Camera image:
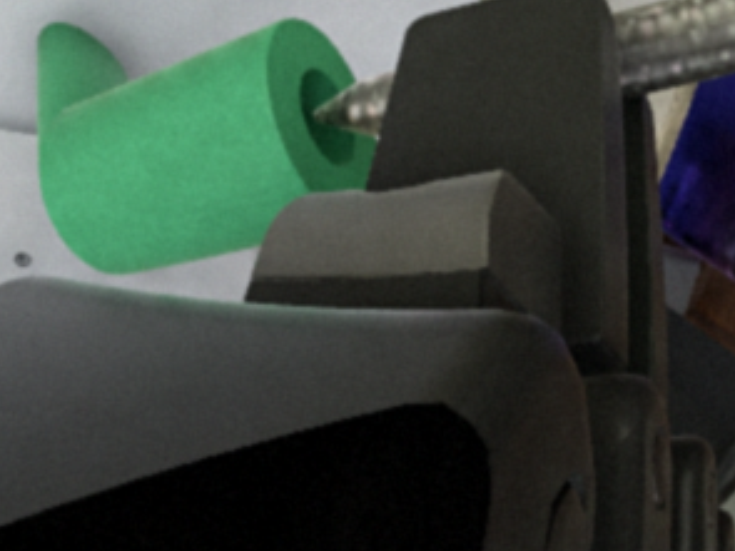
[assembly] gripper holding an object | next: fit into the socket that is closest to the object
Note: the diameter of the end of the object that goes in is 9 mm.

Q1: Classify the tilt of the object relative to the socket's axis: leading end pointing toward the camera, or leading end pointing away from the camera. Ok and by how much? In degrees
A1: away, 7°
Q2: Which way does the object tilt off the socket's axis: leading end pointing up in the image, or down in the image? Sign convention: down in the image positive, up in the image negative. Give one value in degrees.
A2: -8
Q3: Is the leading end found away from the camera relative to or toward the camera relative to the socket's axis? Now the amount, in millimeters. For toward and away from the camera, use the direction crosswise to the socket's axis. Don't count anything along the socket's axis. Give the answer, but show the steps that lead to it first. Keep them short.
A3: Leading end at [315, 116], socket at [328, 117]
Gap along the axis ≈ 2.7 mm
Pushed straight in, it lands at [298, 122]
Its miss has a component of 30.1 px toward the camera
Scale that way ≈ 3.37 px/mm
Offset = 30.1 / 3.37 = 8.9 mm
=> toward, 8.9 mm
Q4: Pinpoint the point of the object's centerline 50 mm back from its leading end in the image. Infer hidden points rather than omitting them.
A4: [724, 29]
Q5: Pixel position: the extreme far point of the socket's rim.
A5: [348, 110]
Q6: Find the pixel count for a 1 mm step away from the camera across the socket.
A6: 3.1
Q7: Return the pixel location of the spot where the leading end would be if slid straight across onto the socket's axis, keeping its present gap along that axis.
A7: [344, 111]
